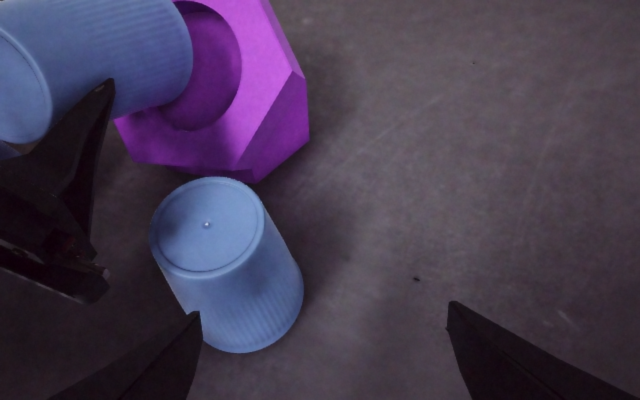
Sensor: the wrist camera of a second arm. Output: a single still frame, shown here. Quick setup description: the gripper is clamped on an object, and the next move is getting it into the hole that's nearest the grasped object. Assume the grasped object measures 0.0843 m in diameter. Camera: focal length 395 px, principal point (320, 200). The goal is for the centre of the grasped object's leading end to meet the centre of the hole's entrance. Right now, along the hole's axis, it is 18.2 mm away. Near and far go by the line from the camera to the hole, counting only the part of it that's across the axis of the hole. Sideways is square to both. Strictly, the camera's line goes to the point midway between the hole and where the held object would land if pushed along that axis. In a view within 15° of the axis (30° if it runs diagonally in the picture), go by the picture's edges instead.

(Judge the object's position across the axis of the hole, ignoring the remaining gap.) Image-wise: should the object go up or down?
Down
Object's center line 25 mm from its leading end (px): (111, 50)

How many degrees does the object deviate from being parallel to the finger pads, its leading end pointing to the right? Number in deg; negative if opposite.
1
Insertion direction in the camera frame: [0.22, -0.12, 0.97]
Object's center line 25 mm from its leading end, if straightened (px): (107, 33)
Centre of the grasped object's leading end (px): (134, 44)
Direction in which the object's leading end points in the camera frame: [0.19, -0.50, 0.84]
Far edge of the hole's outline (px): (130, 47)

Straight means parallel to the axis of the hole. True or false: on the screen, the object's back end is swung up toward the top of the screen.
False

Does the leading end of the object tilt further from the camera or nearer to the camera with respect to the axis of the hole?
Further

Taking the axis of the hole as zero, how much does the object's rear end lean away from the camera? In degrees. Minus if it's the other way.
-10

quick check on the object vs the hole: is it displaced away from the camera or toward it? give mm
away from the camera, 27.0 mm

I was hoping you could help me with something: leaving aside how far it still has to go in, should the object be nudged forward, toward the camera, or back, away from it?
forward
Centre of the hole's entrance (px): (182, 67)
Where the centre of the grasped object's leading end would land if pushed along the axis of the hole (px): (151, 50)
